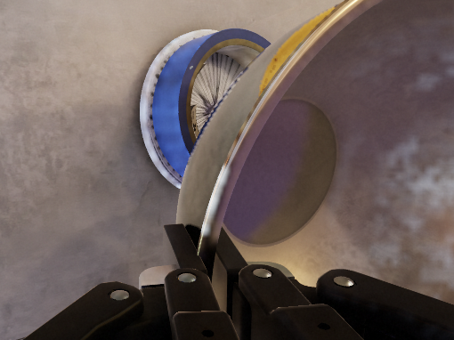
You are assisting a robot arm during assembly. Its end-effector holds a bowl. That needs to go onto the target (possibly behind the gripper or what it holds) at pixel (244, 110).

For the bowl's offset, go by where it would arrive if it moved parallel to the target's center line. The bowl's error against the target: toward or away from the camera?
Toward

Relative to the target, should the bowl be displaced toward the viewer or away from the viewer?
Away from the viewer

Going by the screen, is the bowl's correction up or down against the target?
The correction is up on the screen.

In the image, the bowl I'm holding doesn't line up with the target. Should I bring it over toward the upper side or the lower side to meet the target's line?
upper

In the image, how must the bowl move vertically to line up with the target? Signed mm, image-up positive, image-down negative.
+35.1 mm

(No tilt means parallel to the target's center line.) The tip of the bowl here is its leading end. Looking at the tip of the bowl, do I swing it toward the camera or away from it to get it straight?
Toward

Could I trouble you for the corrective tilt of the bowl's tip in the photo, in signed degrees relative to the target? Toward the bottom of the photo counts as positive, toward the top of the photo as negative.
+14°
